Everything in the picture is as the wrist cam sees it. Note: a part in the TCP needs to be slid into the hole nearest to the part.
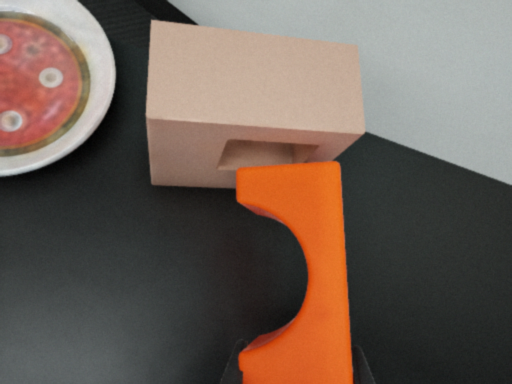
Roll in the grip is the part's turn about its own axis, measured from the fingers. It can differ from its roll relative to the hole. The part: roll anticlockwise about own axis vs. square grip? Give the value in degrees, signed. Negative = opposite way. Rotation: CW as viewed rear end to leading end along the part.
6
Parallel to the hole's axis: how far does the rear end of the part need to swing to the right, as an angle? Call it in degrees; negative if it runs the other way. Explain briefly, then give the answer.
Leading end at (291, 174)
50 mm back along its center line: (298, 343)
If it were straight, that would be at (298, 345)
The difference has a component of 0.1 px to the right
At about 3.53 px/mm, that's 0.1 / 3.53 = 0.0 mm
Its rear end leans asin(0.0 / 50) = 0° that way
Answer: 0
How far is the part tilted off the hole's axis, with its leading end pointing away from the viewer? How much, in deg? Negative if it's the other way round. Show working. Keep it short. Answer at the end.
If it were straight, the part would be seen about 73° from end-on
It's seen about 77° from end-on
Its rear end leans 77 - 73 = 4° away from the viewer, so its leading end points toward the viewer
Answer: -4
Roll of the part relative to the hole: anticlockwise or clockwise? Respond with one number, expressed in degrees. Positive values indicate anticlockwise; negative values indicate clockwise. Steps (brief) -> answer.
Across its leading end, its midline runs from (245, 177) to (339, 171)
Matched to the hole, that would run from (245, 173) to (335, 175)
So it's rolled about 23° anticlockwise
Answer: 23
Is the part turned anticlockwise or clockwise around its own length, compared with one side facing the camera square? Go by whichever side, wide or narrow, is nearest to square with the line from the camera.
Anticlockwise
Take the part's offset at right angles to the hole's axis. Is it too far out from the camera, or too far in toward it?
Too far in toward the camera, 13.1 mm.
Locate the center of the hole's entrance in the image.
(264, 158)
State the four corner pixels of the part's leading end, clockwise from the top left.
(234, 166), (339, 159), (339, 181), (254, 185)
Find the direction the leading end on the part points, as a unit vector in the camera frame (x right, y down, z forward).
[-0.02, -0.98, 0.18]
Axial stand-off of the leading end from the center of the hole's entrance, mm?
10.3 mm
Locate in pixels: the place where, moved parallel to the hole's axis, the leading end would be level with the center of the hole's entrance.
(290, 143)
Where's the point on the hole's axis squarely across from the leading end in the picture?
(264, 186)
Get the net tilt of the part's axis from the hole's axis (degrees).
5
